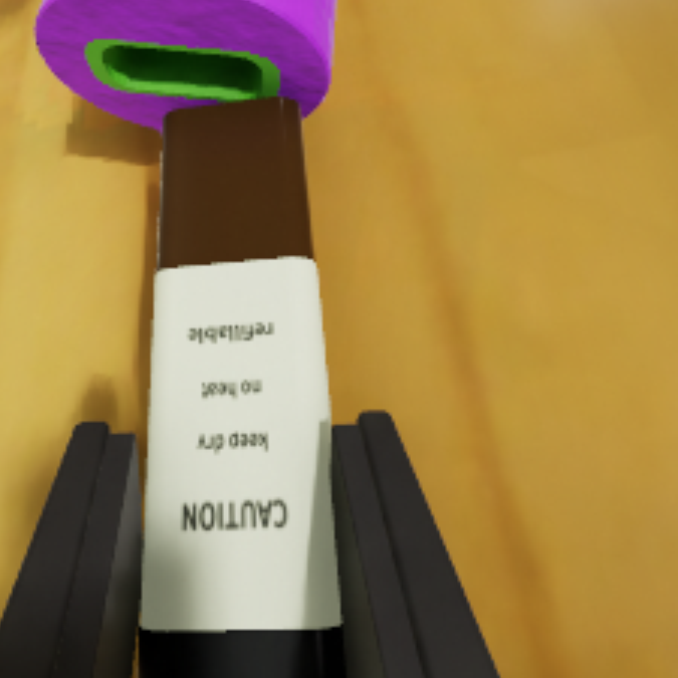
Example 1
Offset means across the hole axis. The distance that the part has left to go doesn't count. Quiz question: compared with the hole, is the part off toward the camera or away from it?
Away from it
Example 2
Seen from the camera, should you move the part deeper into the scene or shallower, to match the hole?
Shallower
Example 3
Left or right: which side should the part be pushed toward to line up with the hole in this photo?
left
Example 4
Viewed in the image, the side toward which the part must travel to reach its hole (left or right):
Left
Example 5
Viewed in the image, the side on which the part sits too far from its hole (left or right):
Right
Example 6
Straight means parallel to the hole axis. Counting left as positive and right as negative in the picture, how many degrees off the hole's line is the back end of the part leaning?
-9°
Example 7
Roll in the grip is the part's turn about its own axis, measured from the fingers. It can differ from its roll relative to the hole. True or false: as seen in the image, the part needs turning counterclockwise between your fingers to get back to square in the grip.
False
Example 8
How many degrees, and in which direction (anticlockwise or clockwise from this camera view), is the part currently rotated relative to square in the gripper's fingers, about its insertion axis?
12°, anticlockwise
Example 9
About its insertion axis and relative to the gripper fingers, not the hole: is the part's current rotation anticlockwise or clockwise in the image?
anticlockwise
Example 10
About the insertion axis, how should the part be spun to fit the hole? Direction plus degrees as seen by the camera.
CW 10°
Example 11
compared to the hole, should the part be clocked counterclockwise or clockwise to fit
clockwise
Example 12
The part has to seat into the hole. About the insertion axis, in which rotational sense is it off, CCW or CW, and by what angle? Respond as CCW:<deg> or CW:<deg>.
CCW:10
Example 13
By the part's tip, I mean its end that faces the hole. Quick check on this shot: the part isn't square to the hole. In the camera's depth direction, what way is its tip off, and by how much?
Away from the camera, 3°
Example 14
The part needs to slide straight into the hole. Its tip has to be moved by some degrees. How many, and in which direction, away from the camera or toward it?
3 degrees, toward the camera.
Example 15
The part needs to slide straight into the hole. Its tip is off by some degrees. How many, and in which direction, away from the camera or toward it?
3 degrees, away from the camera.
